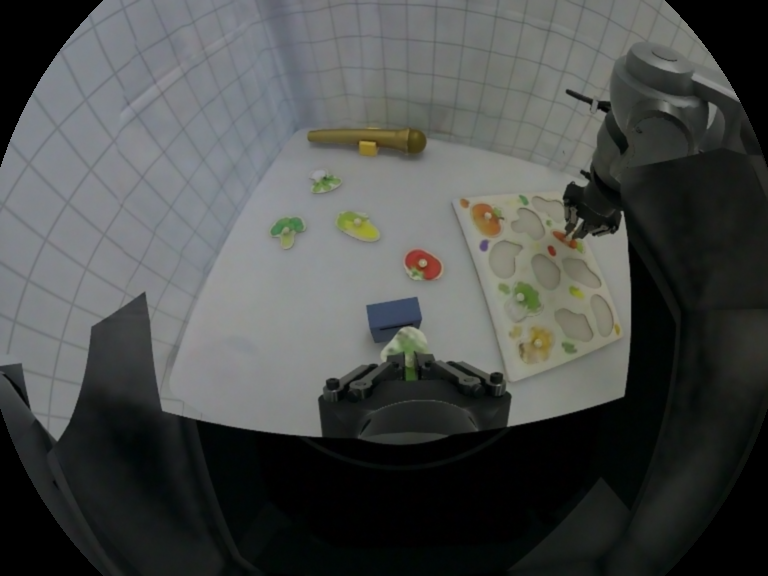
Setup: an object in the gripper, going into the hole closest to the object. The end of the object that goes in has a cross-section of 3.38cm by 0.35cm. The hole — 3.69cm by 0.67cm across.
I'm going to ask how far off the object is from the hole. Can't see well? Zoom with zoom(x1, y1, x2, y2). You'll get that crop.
zoom(340, 290, 450, 400)
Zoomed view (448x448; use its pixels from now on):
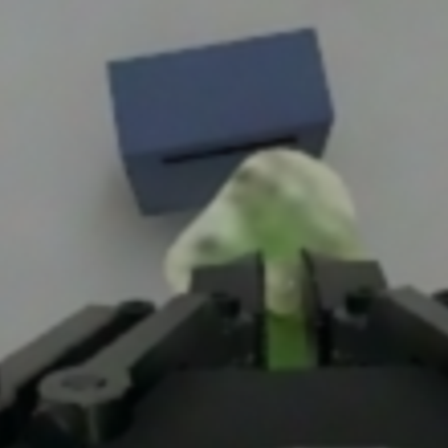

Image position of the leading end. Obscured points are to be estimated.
(270, 153)

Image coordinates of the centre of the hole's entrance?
(230, 150)

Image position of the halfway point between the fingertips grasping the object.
(280, 261)

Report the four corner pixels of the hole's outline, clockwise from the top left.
(161, 158), (300, 134), (298, 141), (162, 164)

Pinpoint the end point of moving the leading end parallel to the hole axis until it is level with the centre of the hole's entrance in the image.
(262, 111)

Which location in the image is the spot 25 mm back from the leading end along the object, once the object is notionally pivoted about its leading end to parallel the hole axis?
(290, 256)

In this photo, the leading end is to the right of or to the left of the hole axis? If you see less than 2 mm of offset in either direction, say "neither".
Right

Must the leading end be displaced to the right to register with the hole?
No

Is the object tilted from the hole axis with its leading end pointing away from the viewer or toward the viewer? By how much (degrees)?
21° away

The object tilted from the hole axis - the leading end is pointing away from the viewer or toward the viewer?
Away

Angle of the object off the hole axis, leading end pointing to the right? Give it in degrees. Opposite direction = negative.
4

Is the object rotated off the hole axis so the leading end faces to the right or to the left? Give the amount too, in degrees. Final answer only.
4° right

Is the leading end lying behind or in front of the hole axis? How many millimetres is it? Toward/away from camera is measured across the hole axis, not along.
Can't tell exactly from this view: somewhere between 35 mm in front and 17 mm in front. I'd look again from closer, or from another side.

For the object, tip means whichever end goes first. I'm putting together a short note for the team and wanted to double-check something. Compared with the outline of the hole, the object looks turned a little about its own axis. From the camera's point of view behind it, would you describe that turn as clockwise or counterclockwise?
Counterclockwise
